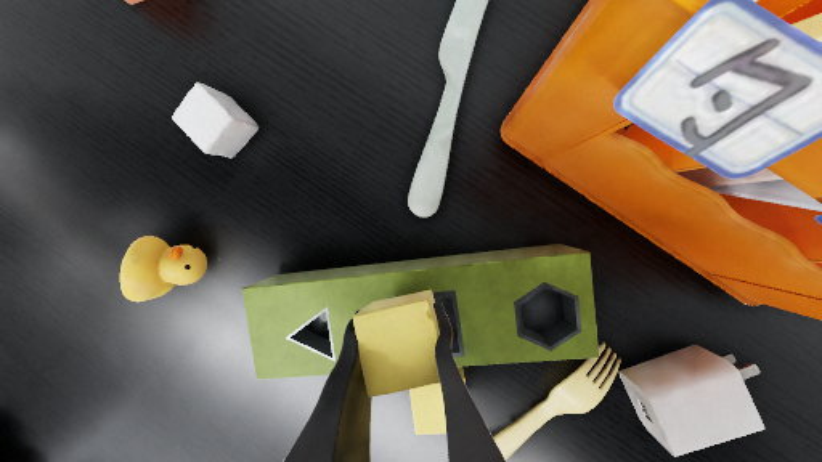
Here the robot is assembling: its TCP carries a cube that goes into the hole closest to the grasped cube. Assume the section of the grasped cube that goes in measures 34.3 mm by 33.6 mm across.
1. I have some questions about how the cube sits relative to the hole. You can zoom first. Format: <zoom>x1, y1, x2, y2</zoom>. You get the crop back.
<zoom>340, 240, 510, 410</zoom>
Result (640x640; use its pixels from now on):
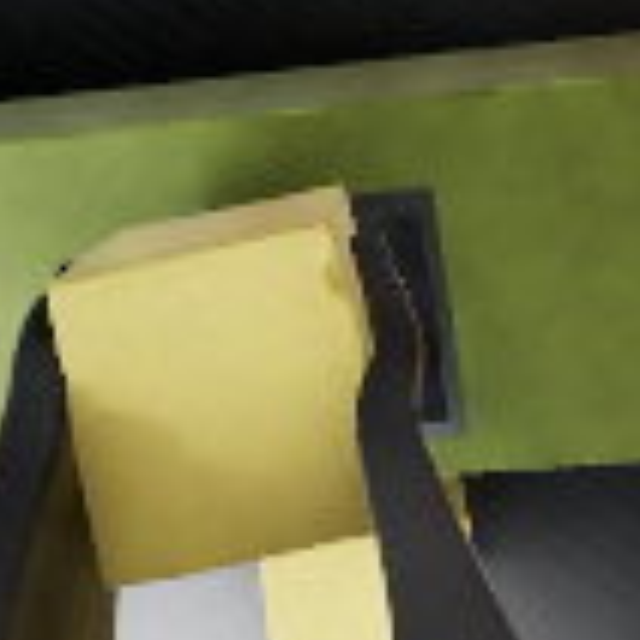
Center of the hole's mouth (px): (323, 323)
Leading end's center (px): (257, 321)
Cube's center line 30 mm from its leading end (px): (228, 393)
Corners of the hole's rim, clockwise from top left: (197, 225), (424, 203), (450, 422), (226, 438)
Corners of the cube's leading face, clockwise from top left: (119, 229), (348, 181), (401, 417), (166, 462)
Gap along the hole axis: 12.6 mm
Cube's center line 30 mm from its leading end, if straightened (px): (229, 433)
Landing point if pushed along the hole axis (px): (266, 287)

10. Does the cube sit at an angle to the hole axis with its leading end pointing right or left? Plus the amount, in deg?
Right, 2°

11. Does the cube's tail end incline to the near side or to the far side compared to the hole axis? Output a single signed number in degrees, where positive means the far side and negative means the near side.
-8

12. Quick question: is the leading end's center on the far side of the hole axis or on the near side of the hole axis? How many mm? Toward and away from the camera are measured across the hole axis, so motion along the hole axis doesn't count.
Near side, 3.8 mm

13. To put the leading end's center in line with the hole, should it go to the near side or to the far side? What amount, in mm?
Far side, 3.8 mm
